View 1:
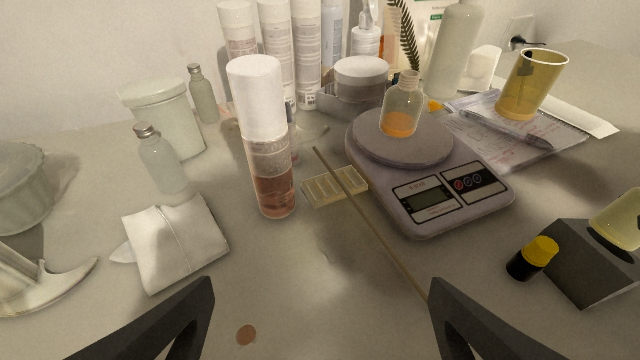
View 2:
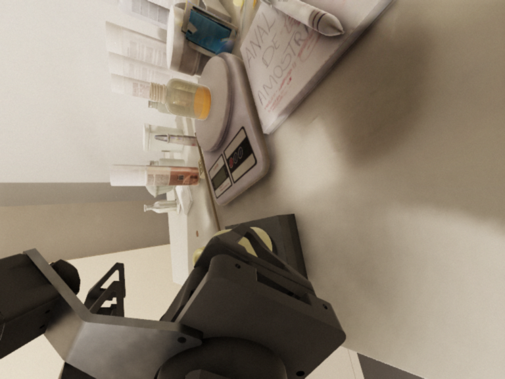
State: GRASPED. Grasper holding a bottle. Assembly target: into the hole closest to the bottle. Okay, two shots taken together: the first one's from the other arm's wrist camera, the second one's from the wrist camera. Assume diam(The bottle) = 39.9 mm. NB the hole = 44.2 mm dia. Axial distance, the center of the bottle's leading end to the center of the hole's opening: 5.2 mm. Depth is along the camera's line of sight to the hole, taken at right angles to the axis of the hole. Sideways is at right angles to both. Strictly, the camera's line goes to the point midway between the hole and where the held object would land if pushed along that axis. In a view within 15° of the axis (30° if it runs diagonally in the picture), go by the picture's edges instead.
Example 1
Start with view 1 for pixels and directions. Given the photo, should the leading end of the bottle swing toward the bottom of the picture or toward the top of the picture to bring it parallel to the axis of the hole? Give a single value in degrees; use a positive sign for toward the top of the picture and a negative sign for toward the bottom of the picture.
1

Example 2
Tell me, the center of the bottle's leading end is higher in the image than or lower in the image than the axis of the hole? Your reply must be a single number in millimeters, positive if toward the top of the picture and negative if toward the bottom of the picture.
6

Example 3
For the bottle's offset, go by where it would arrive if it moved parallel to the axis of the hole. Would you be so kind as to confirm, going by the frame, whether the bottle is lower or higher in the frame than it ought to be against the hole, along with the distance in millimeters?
Higher, 6 mm

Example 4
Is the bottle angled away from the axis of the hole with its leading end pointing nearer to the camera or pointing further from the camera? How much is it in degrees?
Nearer, 1 deg

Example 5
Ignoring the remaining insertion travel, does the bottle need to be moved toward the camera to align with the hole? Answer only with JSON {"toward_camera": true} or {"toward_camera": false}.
{"toward_camera": true}

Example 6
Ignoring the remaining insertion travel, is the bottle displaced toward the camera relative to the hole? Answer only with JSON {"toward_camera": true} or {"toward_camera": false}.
{"toward_camera": false}
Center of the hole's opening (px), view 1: (609,244)
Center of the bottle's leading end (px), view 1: (608,235)
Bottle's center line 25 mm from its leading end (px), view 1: (633,218)
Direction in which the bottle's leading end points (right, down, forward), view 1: [-0.38, 0.75, 0.55]
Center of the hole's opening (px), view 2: (258,252)
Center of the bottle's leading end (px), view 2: (256,246)
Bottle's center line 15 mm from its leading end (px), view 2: (247,248)
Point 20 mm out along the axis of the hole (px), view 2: (247,256)
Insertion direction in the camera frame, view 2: [0.57, 0.08, 0.82]
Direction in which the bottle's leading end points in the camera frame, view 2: [0.57, 0.10, 0.82]
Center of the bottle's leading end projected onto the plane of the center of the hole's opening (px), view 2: (258,245)
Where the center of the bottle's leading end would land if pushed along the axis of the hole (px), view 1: (603,238)
